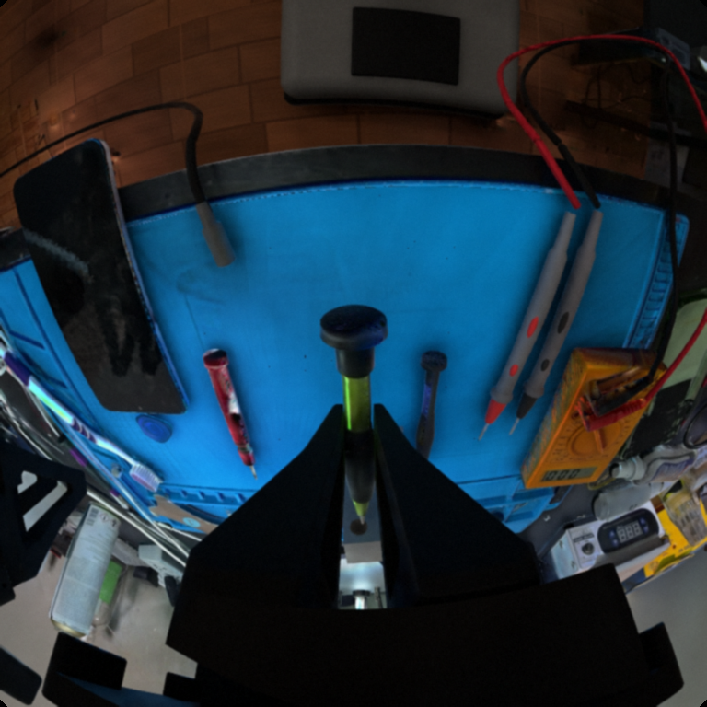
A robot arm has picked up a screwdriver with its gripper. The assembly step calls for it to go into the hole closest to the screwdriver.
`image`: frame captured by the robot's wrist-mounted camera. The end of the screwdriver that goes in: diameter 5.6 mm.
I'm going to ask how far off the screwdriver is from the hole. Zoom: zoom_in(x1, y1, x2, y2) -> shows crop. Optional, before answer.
zoom_in(310, 470, 410, 570)
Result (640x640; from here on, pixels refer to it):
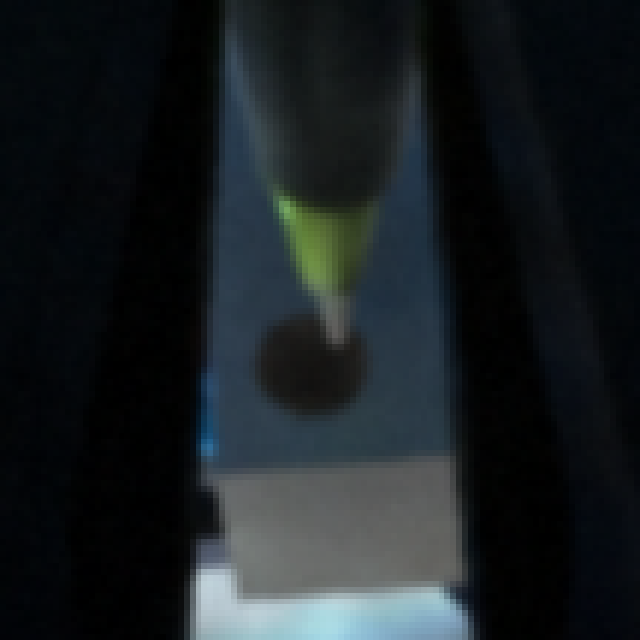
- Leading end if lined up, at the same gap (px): (310, 346)
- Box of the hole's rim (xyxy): [253, 312, 370, 415]
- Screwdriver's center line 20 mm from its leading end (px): (331, 210)
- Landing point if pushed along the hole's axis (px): (338, 357)
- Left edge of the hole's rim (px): (252, 367)
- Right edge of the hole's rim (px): (371, 359)
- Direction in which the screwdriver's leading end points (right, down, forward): [0.04, 0.82, 0.57]
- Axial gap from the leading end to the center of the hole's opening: 3 mm
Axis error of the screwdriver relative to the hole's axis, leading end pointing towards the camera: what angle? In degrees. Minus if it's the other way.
1
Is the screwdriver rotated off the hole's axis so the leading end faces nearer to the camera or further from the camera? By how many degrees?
1 degree nearer
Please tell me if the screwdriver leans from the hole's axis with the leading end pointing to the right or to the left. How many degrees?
0 degrees
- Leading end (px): (337, 339)
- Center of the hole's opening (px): (312, 363)
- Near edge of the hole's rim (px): (315, 415)
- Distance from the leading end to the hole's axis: 2 mm
